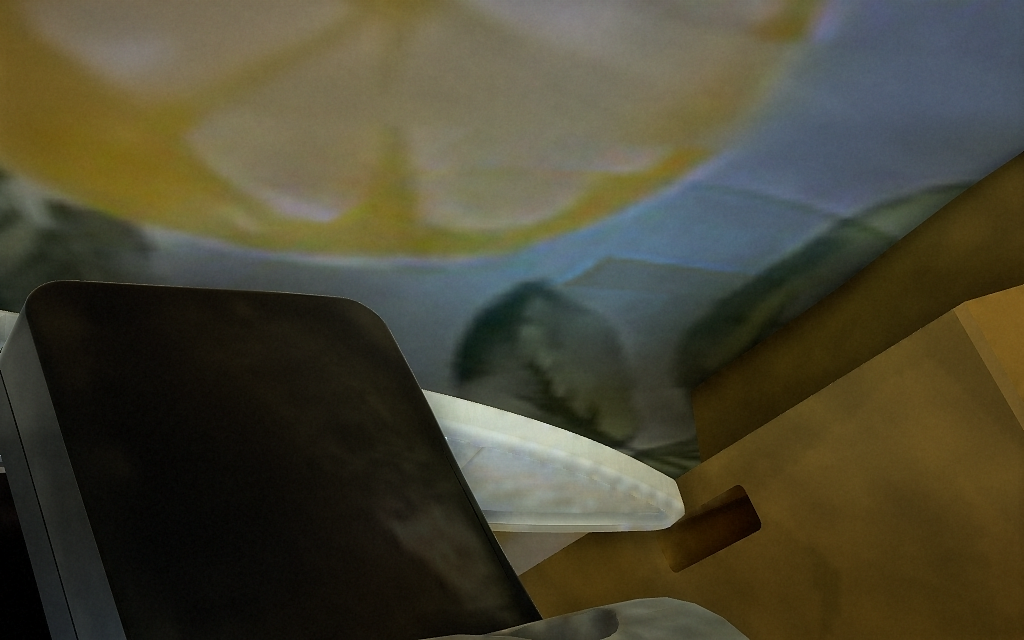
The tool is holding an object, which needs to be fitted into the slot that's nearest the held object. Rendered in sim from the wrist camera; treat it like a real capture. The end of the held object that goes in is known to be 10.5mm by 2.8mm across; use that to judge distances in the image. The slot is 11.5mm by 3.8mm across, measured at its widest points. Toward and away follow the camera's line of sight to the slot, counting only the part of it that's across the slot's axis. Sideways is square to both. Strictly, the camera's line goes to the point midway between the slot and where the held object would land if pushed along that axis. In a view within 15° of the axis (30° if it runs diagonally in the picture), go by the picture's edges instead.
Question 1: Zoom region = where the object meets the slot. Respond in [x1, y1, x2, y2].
[460, 230, 870, 640]
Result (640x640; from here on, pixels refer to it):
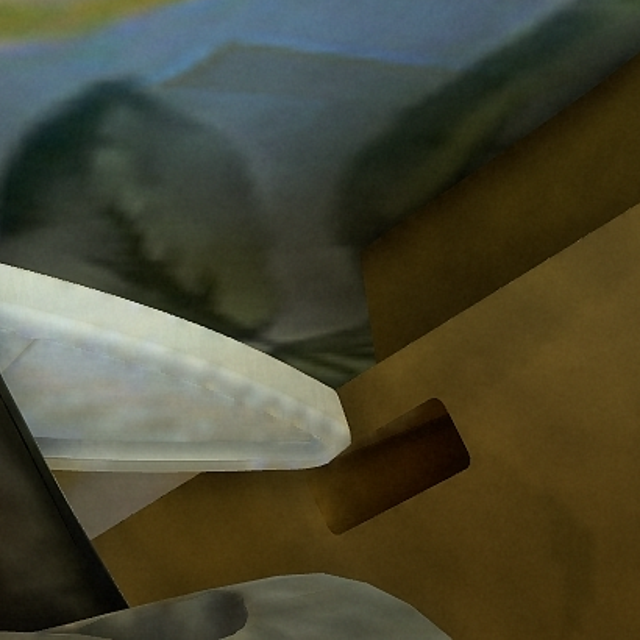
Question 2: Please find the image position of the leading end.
(335, 431)
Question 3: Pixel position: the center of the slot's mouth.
(384, 469)
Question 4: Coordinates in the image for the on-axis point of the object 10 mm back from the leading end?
(178, 404)
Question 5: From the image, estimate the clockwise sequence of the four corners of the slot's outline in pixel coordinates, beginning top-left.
(301, 472), (438, 393), (474, 464), (333, 538)
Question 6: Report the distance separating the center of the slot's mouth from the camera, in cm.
10.0 cm
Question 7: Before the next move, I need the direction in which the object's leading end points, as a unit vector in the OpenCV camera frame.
[0.81, 0.21, 0.55]
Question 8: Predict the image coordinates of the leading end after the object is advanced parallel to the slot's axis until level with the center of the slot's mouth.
(372, 417)
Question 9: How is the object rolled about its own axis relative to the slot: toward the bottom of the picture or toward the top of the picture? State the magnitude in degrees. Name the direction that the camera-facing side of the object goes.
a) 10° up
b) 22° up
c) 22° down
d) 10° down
a
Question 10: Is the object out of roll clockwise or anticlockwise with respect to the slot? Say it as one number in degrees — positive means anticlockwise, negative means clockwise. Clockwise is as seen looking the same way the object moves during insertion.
10
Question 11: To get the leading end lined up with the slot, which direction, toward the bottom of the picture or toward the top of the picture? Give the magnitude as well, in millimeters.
2.6 mm down
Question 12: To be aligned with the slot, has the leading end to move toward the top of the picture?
No
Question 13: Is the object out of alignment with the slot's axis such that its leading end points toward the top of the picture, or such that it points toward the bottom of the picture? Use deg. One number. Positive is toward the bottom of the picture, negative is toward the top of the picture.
22
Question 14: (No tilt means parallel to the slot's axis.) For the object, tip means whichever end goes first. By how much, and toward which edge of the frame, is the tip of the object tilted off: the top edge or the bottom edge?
22° toward the bottom edge
